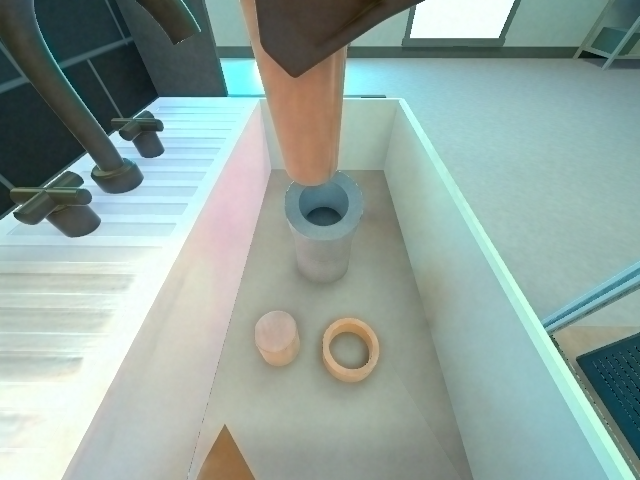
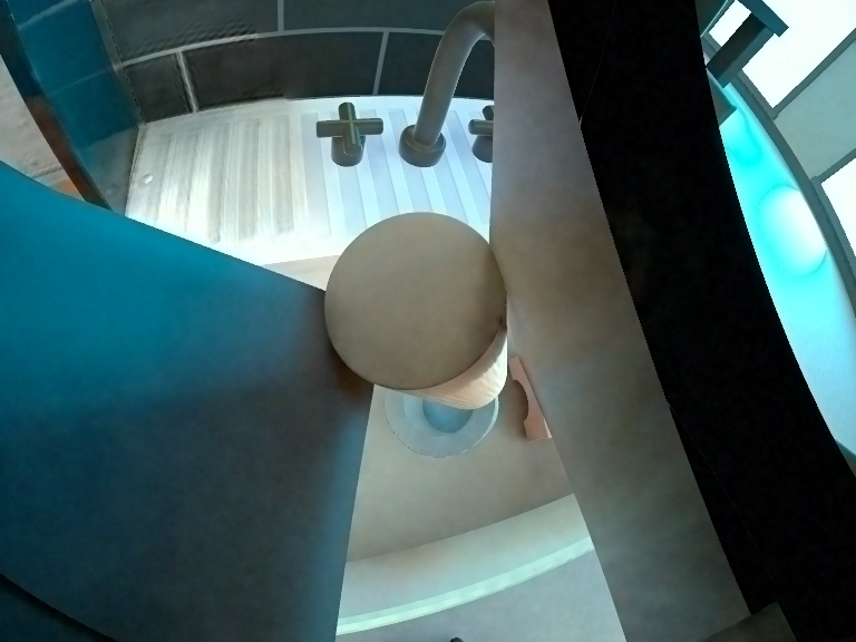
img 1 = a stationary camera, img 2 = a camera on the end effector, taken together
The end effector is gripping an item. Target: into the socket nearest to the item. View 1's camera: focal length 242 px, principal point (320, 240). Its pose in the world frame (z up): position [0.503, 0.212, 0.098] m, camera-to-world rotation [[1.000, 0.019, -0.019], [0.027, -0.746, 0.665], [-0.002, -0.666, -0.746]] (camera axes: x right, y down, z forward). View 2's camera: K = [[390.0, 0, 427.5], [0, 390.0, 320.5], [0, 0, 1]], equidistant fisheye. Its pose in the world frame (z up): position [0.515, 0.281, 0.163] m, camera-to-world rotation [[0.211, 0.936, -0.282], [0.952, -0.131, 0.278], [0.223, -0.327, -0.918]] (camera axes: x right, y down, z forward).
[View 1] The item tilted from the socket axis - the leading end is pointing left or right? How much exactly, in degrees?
right, 1°

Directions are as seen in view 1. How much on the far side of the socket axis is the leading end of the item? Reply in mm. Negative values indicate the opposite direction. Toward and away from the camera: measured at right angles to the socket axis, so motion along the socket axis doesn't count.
16

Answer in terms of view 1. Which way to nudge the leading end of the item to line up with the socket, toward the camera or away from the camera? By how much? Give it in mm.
toward, 16 mm

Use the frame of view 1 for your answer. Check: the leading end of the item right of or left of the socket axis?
left

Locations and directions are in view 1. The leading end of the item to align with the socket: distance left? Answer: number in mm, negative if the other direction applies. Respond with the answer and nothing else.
-6
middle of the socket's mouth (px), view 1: (323, 202)
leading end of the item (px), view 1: (311, 162)
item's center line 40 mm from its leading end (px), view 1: (305, 102)
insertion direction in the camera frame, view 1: [0.01, 0.30, 0.96]
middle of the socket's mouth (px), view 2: (438, 400)
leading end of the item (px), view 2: (467, 370)
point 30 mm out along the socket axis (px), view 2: (424, 396)
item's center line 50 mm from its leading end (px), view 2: (448, 344)
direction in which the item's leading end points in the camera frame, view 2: [0.20, 0.25, 0.95]
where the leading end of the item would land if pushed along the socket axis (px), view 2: (471, 375)
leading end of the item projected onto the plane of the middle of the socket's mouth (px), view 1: (312, 179)

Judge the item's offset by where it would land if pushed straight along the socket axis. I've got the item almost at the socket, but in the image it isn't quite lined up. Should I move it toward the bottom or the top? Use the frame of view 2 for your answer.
bottom

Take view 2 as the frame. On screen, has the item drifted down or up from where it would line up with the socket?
Up
